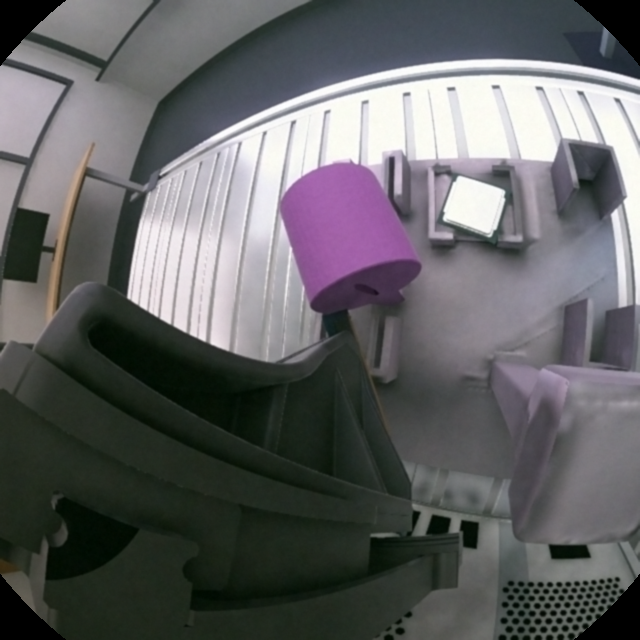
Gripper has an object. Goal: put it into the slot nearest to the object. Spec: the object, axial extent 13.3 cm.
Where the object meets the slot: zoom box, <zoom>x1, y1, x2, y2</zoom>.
<zoom>230, 210, 420, 400</zoom>
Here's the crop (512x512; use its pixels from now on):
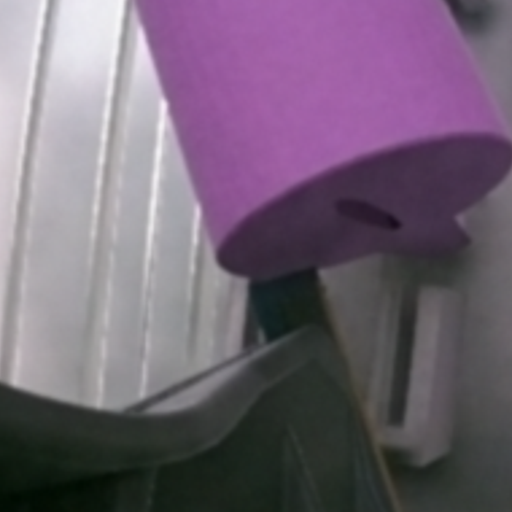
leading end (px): (284, 274)
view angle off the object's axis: 89°

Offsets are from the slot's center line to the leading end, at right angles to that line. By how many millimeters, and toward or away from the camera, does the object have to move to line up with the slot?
3 mm toward the camera.
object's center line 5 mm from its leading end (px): (293, 301)
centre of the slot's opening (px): (370, 215)

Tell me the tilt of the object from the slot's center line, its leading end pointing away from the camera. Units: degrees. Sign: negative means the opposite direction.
-13

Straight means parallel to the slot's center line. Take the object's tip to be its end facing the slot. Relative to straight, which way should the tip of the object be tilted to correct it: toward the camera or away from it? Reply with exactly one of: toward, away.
away
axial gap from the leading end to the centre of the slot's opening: 4 mm
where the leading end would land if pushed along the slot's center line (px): (277, 254)
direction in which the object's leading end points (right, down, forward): [-0.34, -0.94, 0.02]
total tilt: 13°
